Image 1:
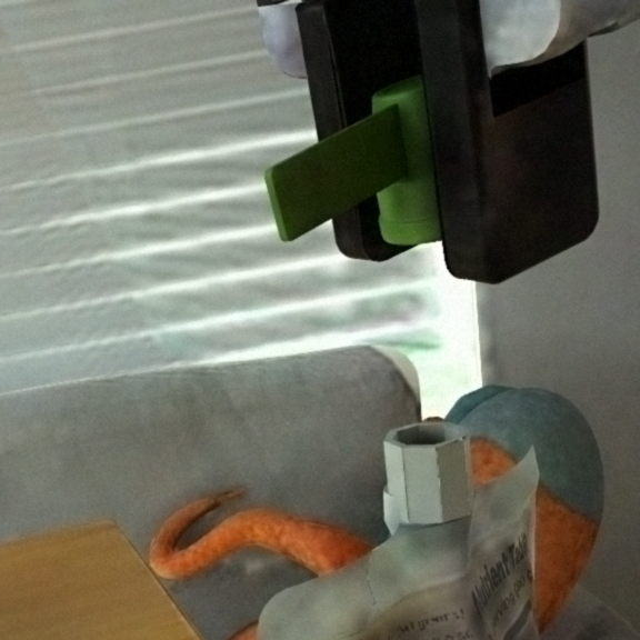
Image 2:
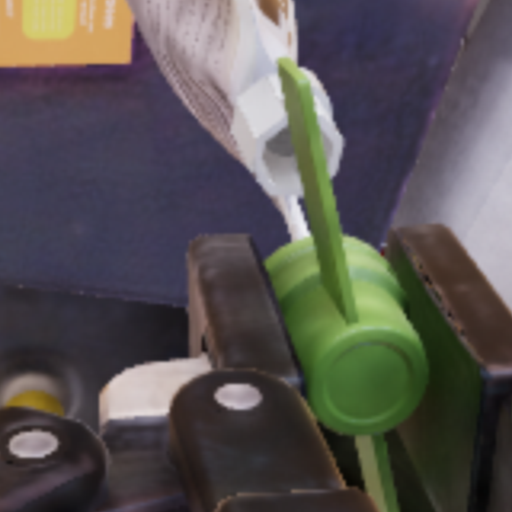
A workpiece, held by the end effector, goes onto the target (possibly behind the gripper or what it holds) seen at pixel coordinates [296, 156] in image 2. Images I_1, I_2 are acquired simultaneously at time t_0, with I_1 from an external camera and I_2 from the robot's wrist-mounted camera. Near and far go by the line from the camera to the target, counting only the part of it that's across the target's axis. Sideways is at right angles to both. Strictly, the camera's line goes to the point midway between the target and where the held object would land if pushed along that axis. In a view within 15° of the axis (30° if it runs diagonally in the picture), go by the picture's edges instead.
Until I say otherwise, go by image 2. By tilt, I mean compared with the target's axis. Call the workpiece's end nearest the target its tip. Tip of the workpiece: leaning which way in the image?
Left
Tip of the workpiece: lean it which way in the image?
Right
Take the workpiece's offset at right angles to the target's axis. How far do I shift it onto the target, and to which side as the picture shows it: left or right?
5.8 mm to the right
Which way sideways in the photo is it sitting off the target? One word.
left
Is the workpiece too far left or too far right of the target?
left
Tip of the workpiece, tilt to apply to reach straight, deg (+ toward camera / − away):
8°
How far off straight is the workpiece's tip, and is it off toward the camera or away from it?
8°, away from the camera
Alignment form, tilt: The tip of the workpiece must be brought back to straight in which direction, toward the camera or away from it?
The tip must be brought back 8° toward the camera.
